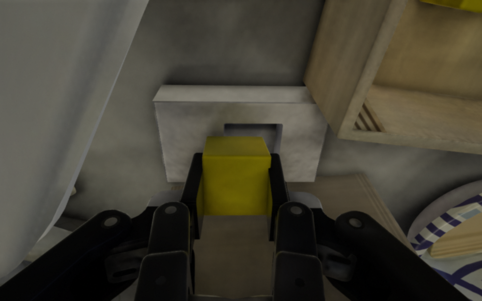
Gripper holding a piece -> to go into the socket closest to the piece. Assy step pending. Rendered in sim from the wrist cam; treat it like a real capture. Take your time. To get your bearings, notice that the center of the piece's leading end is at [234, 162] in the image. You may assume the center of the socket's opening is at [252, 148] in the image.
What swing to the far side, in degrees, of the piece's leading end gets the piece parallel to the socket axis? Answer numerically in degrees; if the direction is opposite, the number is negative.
-14
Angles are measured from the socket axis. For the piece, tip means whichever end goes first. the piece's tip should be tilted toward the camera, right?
yes
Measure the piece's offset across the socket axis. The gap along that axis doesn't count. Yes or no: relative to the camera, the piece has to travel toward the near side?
Yes
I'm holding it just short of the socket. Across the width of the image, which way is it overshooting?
To the left.
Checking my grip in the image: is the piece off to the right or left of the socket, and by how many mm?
Left, 10.4 mm
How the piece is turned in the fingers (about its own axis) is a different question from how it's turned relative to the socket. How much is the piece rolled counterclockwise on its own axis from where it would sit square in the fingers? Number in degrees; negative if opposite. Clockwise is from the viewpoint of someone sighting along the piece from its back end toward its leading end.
-1
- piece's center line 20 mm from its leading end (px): [235, 177]
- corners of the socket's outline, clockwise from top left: [223, 123], [283, 123], [277, 170], [224, 170]
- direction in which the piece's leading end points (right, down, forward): [-0.06, -0.34, 0.94]
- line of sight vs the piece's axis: 22°
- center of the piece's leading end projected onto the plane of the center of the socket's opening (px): [234, 155]
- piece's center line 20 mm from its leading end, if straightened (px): [234, 186]
